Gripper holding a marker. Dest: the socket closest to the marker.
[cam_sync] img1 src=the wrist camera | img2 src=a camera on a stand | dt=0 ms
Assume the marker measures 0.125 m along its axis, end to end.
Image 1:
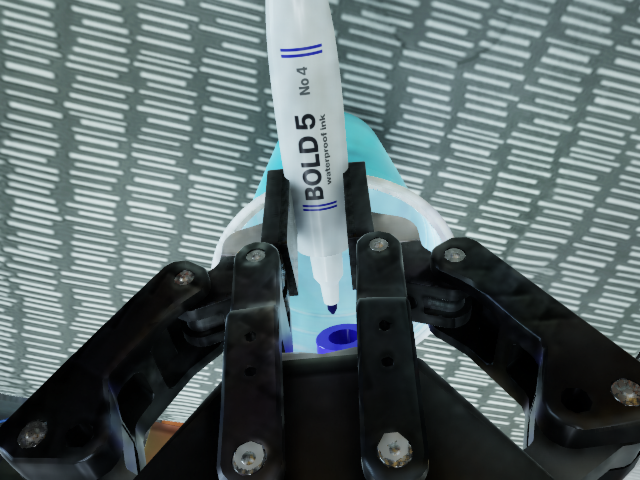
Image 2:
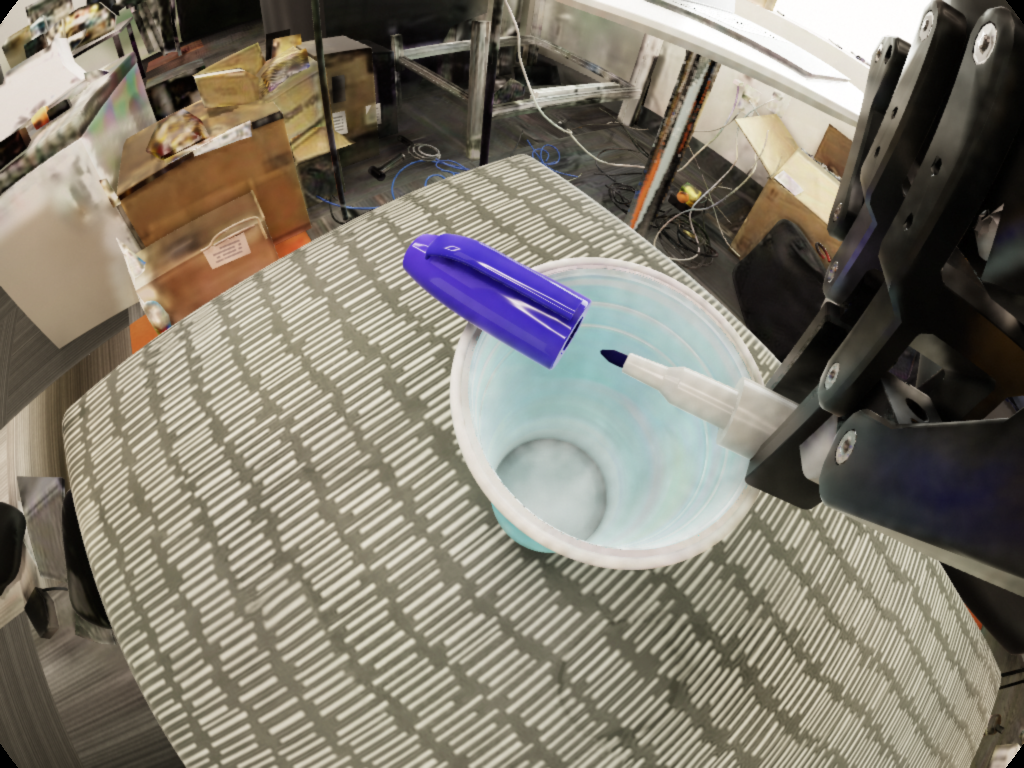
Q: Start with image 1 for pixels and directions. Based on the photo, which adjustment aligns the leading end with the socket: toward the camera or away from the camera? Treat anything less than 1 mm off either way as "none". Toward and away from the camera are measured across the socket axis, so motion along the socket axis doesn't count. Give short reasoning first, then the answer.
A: Image 1: leading end at (333, 314), socket at (343, 337)
Image 2: leading end at (600, 351), socket at (571, 334)
Let g be the gap along the axis, d the offset away from image 1's camera, and s the offset to the right in image 1
s ≈ -3.3 mm
In image 1 it looks 9.4 mm out along the axis: 0.75 g + 0.66 d + 0.01 s = 9.4
In image 2 it looks 8.8 mm out along the axis: 1.0 g + 0.06 d - 0.05 s = 8.8
Solving: g = 8.3 mm, d = 4.8 mm
Final answer: Toward
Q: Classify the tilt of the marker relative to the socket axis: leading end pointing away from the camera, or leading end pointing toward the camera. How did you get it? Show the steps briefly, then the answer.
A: If it were straight, the marker would be seen about 51° from end-on
It's seen about 41° from end-on
Its rear end leans 51 - 41 = 10° toward the camera, so its leading end points away from the camera
Final answer: Away
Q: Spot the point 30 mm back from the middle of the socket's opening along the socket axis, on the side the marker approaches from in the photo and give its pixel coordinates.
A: (337, 275)
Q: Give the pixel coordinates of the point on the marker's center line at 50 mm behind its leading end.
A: (321, 217)
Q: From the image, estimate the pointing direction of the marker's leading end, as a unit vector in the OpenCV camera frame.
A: [0.10, 0.74, 0.66]
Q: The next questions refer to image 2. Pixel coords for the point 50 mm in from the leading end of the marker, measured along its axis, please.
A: (767, 426)
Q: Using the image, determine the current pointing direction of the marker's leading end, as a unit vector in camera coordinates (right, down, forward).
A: [-0.87, -0.40, 0.29]
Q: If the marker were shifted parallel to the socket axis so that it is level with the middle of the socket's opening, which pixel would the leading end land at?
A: (573, 335)
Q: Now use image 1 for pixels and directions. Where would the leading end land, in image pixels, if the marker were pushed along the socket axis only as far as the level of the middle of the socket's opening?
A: (334, 330)
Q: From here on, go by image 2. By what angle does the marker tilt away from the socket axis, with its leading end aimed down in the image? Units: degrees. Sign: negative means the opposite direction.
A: 6
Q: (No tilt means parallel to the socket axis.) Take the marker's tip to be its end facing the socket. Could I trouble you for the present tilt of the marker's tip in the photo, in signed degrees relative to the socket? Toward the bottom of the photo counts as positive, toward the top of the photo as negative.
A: +6°
